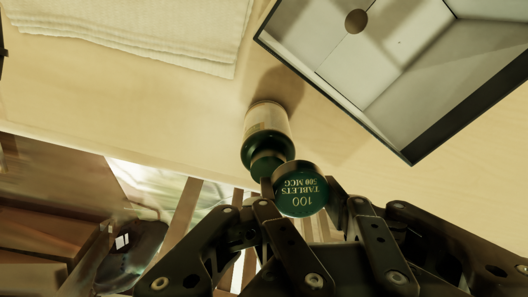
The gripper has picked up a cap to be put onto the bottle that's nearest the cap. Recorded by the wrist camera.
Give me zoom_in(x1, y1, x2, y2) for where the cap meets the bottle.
zoom_in(230, 90, 400, 260)
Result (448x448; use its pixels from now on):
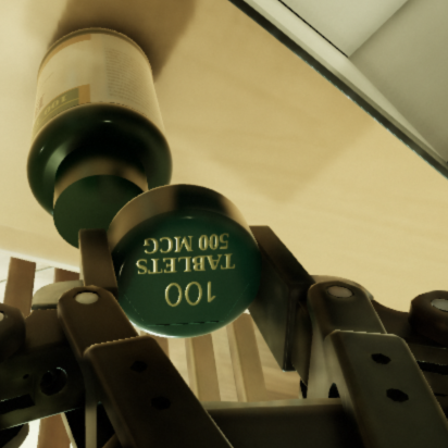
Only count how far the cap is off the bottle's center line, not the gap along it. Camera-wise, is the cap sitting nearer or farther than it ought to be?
nearer
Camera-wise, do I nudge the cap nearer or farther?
farther
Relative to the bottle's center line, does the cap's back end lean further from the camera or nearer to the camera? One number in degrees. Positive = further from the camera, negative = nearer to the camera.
-5.4
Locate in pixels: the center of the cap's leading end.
(176, 245)
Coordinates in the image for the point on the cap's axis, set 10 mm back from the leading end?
(181, 268)
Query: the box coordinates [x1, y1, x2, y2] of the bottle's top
[53, 174, 152, 253]
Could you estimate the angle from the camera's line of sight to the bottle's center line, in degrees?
37.5
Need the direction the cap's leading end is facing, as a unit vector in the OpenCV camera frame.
[-0.01, -0.44, 0.90]
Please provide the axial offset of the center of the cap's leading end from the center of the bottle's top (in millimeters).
24
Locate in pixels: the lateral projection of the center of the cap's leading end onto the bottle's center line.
(105, 267)
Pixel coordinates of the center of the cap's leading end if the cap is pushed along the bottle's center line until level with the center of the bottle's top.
(165, 194)
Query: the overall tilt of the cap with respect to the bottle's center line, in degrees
5.5
